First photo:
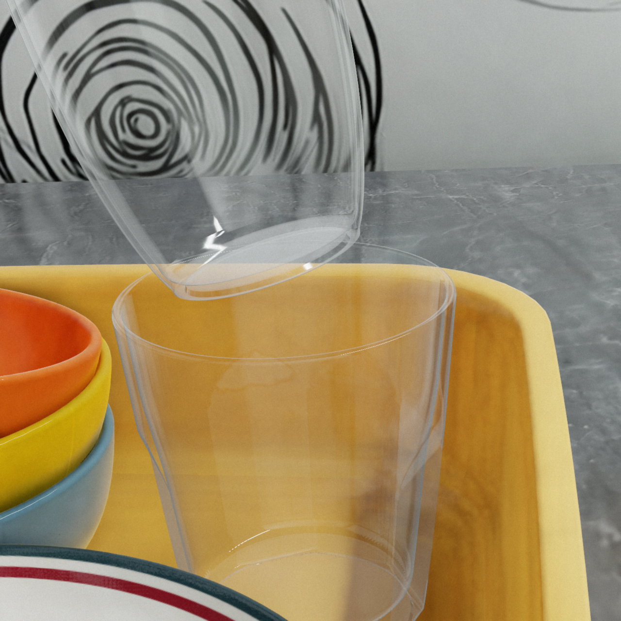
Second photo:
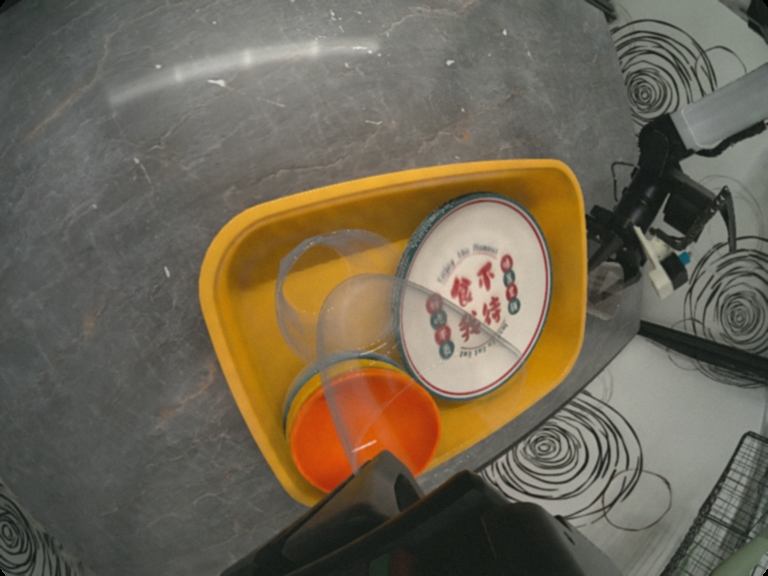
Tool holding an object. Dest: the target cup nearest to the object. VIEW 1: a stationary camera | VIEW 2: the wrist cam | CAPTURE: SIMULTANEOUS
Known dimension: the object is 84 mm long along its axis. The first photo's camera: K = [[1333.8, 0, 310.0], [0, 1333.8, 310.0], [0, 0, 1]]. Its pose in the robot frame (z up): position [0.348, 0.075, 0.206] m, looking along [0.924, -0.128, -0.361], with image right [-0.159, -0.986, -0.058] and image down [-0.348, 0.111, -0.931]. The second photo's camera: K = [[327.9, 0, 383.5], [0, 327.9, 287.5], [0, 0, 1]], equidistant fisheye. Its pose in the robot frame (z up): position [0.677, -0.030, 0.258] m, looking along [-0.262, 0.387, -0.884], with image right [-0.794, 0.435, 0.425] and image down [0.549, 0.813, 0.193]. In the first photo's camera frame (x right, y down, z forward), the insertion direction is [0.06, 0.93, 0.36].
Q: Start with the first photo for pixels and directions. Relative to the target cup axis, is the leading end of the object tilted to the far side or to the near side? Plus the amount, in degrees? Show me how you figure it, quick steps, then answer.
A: If it were straight, the object would be seen about 71° from end-on
It's seen about 77° from end-on
Its back end leans 77 - 71 = 6° to the far side, so its leading end points to the near side
Answer: Near side, 6°
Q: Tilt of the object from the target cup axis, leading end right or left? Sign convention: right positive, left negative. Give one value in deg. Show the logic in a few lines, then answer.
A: Leading end at (267, 263)
50 mm back along its center line: (199, 61)
If it were straight, that would be at (251, 54)
The difference has a component of 53.1 px left
At about 4.4 px/mm, that's 53.1 / 4.4 = 12.1 mm
Its back end leans asin(12.1 / 50) = 14° that way, so its leading end points right
Answer: 14
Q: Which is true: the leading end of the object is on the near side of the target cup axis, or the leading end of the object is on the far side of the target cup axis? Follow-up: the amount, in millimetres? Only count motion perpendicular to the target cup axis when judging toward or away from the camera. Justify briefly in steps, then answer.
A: The first photo: leading end at (267, 263), target cup at (283, 293)
The second photo: leading end at (361, 313), target cup at (351, 305)
Let g be the gap along the axis, d the offset away from the first photo's camera, and s the offset to the right in the first photo
s ≈ -3.4 mm
In the first photo it looks 7.6 mm out along the axis: 0.94 g + 0.35 d = 7.6
In the second photo it looks 0.4 mm across the axis (down is positive): 0.88 d - 0.47 s = 0.4
Solving: g = 8.6 mm, d = -1.4 mm
Answer: Near side, 1.4 mm
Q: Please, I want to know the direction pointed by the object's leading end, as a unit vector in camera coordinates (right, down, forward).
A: [0.30, 0.91, 0.27]
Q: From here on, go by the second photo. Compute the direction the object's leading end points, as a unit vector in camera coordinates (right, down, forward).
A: [-0.42, -0.44, 0.80]
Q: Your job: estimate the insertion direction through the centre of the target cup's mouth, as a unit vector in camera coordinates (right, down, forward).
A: [-0.43, -0.19, 0.88]
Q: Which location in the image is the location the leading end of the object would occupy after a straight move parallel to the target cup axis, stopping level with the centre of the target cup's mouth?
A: (355, 309)
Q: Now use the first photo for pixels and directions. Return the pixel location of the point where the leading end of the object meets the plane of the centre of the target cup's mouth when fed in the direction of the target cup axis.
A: (269, 296)
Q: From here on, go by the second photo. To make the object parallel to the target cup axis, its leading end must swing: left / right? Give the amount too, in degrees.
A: Right, 1°
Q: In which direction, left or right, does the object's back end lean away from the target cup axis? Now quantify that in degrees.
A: Right, 1°
